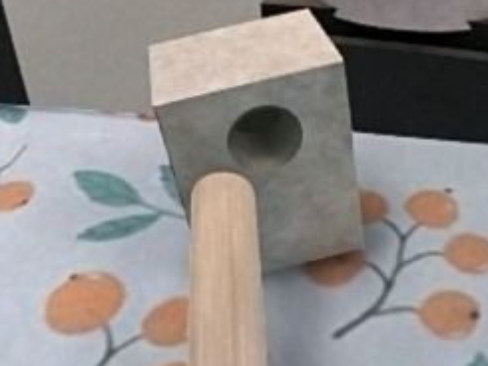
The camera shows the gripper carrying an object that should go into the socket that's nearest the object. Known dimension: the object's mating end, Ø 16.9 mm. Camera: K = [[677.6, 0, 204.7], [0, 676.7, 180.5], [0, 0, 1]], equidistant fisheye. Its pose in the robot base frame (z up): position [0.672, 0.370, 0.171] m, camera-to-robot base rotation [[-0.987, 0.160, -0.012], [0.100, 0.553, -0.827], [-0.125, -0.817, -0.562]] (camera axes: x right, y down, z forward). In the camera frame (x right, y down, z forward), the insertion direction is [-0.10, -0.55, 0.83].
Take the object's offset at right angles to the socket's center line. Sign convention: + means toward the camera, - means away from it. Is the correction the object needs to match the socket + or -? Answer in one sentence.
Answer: The correction is +.
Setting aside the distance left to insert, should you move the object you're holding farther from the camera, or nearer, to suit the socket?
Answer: Nearer
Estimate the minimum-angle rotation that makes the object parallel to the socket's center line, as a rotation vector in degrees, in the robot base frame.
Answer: [4, 0, 6]
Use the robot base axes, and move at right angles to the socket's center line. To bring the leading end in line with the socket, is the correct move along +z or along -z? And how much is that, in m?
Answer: 0.0053 m +z
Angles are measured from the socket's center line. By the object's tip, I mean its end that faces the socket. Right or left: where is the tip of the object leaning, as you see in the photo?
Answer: right
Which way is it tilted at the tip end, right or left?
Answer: right
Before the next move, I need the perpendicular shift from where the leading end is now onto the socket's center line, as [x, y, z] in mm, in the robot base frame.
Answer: [-14.9, 0.0, 5.3]
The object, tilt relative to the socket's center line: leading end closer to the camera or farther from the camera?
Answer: Closer
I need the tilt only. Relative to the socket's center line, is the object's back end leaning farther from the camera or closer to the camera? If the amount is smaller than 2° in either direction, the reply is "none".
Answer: Farther
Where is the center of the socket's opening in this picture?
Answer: (265, 139)
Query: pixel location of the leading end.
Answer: (222, 195)
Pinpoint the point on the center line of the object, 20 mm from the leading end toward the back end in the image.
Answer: (224, 246)
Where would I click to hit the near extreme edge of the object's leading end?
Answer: (215, 171)
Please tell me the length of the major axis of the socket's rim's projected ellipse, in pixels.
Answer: 77
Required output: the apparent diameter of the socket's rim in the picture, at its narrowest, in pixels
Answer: 65
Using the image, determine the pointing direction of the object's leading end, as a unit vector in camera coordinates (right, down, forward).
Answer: [0.00, -0.62, 0.79]
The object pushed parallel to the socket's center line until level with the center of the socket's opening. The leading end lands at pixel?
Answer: (216, 163)
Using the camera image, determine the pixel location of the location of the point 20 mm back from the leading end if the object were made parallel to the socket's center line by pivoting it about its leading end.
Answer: (232, 241)
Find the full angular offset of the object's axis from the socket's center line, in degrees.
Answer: 7
